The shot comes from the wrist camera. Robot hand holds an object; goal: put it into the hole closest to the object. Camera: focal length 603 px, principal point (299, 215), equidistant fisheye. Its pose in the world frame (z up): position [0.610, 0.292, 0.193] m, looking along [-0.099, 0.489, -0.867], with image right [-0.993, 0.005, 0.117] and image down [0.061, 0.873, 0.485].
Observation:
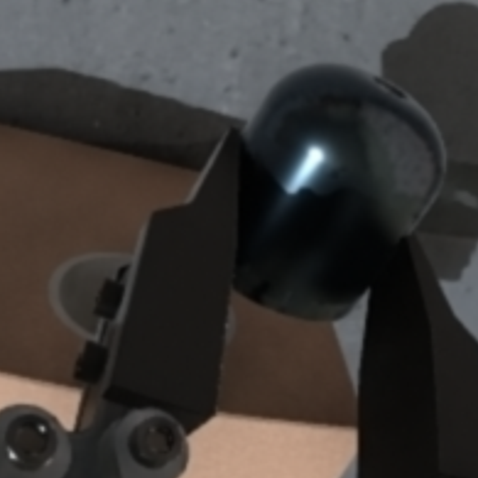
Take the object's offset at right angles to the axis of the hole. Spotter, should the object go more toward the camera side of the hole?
No
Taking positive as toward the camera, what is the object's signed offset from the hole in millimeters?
+2 mm
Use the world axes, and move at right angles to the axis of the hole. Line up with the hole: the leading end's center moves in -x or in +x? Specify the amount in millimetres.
21 mm +x
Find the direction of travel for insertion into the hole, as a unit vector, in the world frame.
[0.35, 0.94, 0.00]
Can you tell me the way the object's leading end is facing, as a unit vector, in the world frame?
[0.50, 0.86, -0.06]
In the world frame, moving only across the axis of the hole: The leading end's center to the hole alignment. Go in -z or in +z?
-z
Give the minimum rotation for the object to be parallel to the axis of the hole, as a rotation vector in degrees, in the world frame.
[3, -1, 10]
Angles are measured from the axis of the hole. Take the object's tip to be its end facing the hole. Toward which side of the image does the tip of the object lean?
Left
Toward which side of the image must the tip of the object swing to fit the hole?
Right
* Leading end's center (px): (275, 262)
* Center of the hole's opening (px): (143, 301)
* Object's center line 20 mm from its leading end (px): (326, 184)
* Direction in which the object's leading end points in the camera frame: [-0.50, 0.76, 0.43]
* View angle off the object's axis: 60°
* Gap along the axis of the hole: 22 mm
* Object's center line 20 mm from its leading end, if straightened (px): (309, 175)
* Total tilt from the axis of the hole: 10°
